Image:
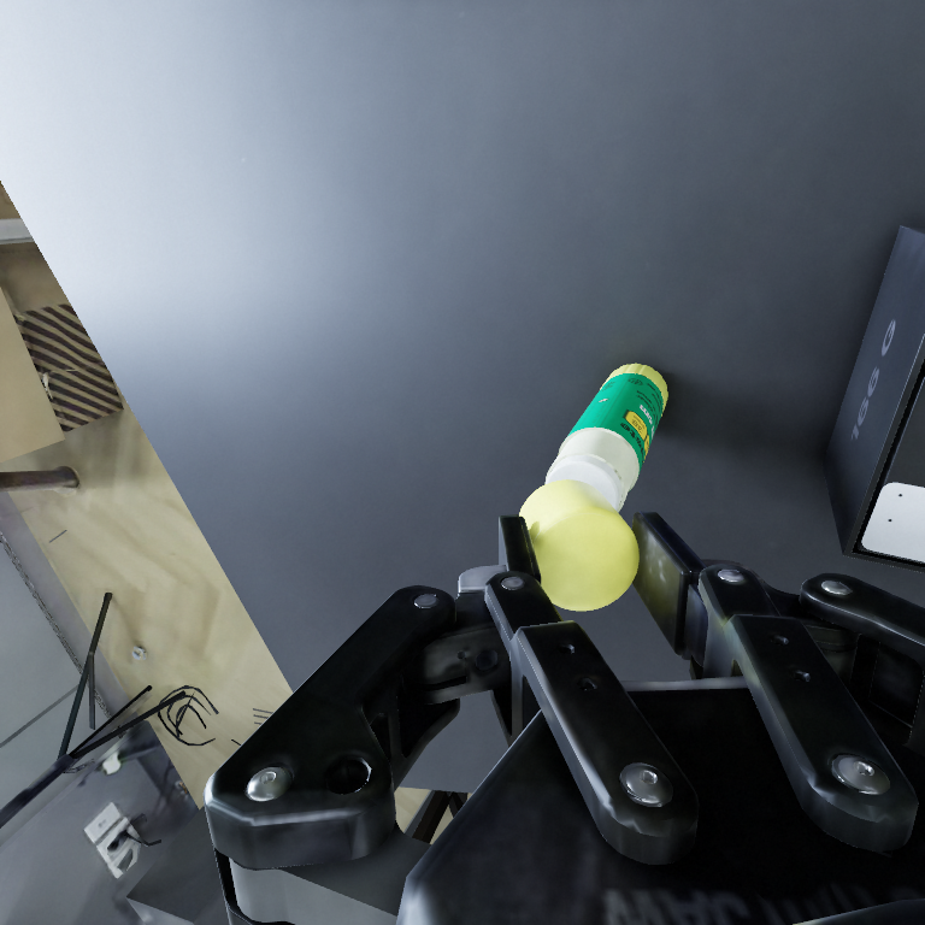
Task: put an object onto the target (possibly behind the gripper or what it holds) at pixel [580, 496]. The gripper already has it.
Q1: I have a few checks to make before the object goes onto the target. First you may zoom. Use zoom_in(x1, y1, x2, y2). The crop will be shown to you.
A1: zoom_in(460, 390, 680, 610)
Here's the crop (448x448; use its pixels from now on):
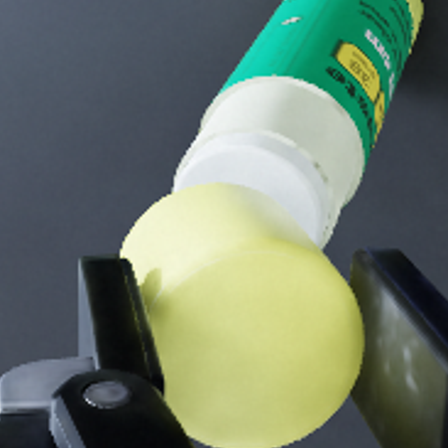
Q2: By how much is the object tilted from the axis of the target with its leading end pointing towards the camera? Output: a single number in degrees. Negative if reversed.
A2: -21
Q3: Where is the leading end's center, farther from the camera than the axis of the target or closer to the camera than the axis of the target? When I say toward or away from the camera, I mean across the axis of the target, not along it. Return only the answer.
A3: farther
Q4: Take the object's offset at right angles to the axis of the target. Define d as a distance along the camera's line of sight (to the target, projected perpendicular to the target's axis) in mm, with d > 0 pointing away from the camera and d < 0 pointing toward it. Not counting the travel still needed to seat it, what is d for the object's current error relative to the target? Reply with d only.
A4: 5.5
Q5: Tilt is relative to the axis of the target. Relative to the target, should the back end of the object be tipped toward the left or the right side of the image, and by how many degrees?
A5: Toward the left side, 18 degrees
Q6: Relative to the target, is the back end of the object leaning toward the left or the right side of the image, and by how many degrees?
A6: Toward the right side, 18 degrees
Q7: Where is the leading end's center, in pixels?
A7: x=214, y=277
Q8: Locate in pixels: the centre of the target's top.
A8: x=245, y=216
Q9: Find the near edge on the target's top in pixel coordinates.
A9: x=277, y=155
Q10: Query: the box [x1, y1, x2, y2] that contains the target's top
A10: [170, 145, 323, 284]
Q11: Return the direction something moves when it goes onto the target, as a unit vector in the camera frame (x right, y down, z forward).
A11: [0.40, -0.40, 0.82]
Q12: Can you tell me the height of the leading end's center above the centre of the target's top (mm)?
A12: 11.6 mm
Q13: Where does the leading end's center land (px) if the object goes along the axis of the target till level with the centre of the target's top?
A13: x=232, y=242
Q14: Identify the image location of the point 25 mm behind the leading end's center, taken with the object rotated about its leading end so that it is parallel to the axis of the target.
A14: x=167, y=365
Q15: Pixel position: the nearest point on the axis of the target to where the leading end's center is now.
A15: x=227, y=250
